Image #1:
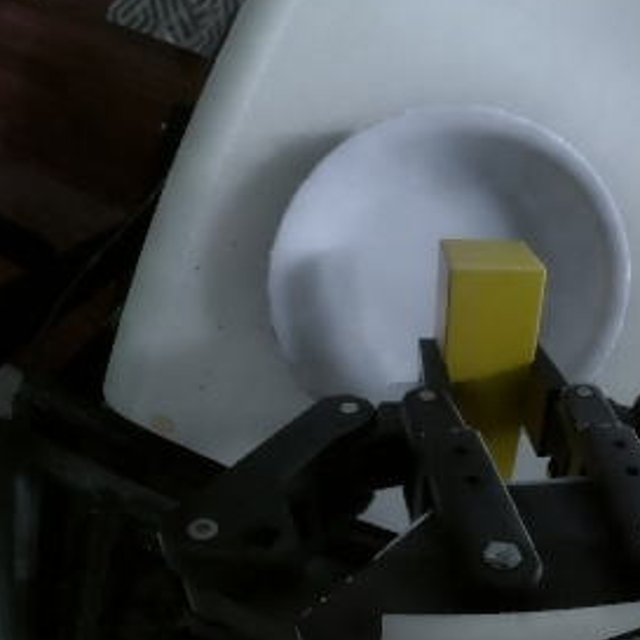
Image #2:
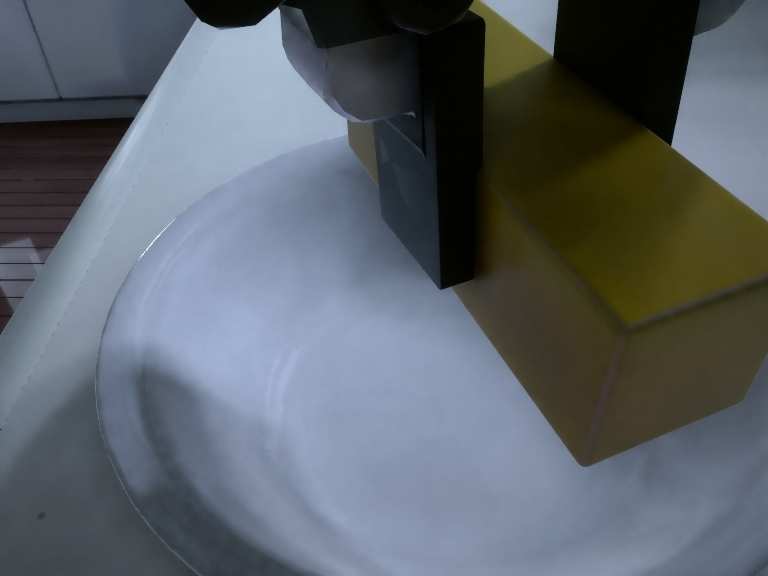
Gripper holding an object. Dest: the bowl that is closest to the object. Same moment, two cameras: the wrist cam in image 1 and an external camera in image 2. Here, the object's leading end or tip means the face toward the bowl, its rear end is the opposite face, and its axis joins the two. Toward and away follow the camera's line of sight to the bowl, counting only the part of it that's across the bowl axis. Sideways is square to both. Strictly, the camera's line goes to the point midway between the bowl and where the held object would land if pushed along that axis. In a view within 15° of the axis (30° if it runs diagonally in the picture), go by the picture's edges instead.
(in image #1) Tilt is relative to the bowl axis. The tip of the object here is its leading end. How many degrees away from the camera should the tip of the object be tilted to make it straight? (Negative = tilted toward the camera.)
3°

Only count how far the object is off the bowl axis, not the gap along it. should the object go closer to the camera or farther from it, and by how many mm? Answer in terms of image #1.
closer to the camera, 13.3 mm
